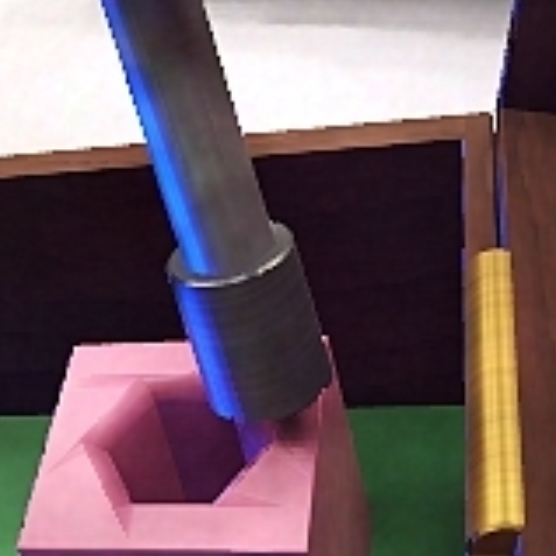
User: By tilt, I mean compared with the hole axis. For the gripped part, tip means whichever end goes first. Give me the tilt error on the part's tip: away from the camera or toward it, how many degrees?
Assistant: Toward the camera, 12°

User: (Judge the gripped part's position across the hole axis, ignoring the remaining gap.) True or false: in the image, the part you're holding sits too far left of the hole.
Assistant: False

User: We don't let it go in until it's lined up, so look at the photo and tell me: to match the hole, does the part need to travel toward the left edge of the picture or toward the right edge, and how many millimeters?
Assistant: Toward the left edge, 9.5 mm

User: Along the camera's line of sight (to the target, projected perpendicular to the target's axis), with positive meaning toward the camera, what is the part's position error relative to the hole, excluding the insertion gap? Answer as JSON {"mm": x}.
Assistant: {"mm": 2.2}

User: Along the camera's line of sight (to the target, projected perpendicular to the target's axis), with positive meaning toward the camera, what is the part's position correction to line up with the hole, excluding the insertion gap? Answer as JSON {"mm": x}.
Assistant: {"mm": -2.2}
